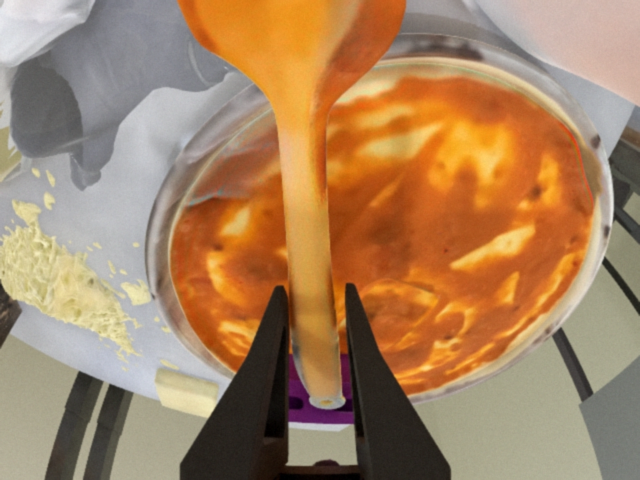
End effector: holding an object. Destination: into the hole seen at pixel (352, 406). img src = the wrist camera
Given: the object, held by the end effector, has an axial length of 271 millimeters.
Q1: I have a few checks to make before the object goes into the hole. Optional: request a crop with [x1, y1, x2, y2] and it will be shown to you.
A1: [280, 330, 430, 480]
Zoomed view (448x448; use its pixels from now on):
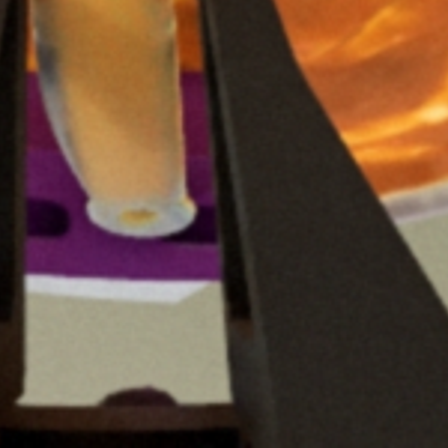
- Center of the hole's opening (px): (217, 227)
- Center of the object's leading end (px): (144, 231)
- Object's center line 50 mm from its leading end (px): (125, 113)
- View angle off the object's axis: 24 degrees
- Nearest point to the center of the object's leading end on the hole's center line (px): (218, 227)
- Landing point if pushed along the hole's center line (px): (144, 230)
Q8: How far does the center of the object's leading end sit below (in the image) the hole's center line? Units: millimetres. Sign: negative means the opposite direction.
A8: +0.4
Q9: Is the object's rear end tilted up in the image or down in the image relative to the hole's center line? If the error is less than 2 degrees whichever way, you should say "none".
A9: Up
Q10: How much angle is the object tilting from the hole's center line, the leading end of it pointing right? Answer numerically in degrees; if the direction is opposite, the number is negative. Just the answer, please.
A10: +6
